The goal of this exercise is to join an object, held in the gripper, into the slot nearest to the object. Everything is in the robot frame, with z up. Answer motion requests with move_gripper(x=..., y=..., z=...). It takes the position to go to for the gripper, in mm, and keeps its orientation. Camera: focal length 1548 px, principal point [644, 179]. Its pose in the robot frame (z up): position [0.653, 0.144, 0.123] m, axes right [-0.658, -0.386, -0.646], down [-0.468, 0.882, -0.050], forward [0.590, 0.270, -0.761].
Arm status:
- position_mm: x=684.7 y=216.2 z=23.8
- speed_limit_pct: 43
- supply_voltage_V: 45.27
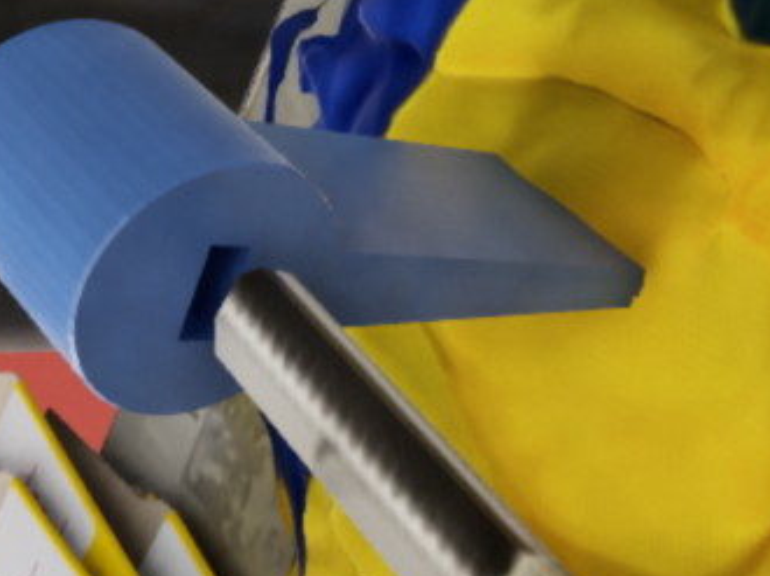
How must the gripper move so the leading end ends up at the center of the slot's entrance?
move_gripper(x=685.5, y=215.9, z=26.8)
